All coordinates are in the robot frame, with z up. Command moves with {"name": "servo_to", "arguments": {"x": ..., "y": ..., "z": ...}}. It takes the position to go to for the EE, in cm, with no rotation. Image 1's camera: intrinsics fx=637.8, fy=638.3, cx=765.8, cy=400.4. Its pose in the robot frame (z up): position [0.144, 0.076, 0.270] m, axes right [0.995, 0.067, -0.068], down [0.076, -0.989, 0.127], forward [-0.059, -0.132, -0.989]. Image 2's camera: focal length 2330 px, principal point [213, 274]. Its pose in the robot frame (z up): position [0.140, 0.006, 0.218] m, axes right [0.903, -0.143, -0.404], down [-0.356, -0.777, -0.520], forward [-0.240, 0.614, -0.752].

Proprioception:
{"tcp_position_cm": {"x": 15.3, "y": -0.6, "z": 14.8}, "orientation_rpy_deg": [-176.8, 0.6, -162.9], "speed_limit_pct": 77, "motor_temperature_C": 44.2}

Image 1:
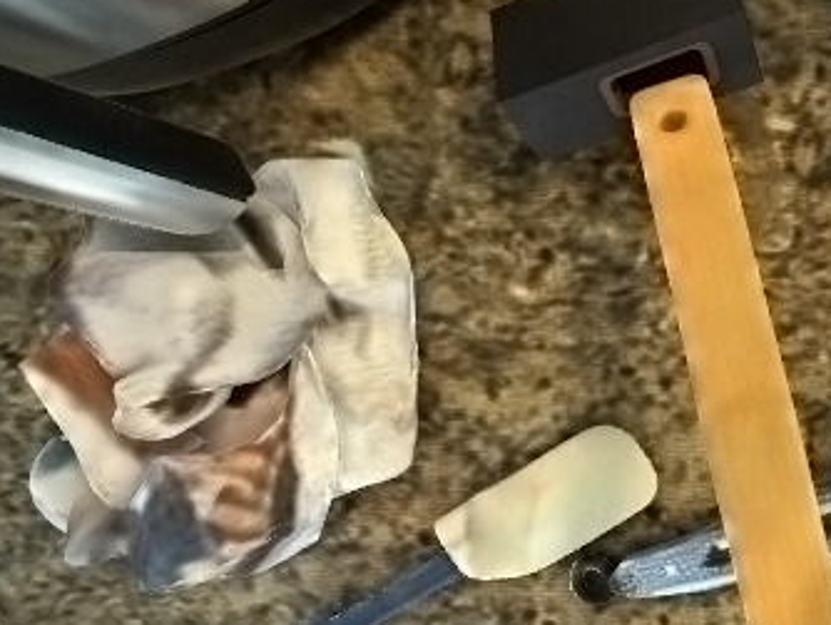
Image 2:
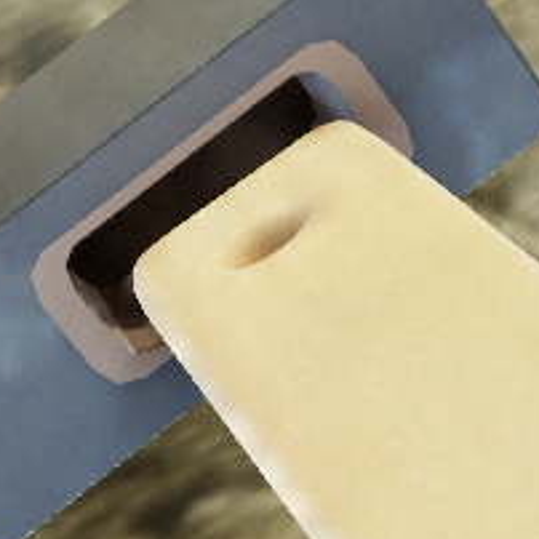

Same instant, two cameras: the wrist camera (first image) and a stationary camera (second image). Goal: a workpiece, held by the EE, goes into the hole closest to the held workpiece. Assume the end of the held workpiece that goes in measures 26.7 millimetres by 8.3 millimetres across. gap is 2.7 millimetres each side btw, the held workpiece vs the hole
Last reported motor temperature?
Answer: 44.2 C
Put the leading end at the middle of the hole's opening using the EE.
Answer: {"name": "servo_to", "arguments": {"x": 15.0, "y": -0.3, "z": 14.6}}
